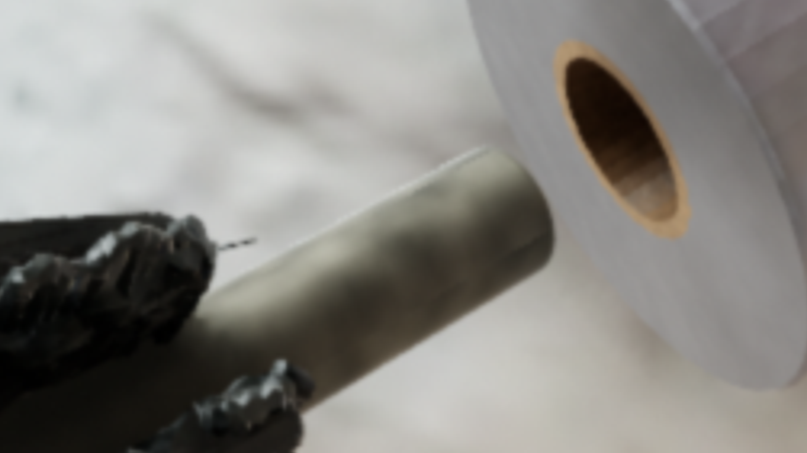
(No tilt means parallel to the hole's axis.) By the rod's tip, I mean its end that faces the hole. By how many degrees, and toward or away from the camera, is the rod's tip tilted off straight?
14 degrees, away from the camera.
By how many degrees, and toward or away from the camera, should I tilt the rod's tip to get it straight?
14 degrees, toward the camera.
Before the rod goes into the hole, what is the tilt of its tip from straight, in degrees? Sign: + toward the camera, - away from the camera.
-14°
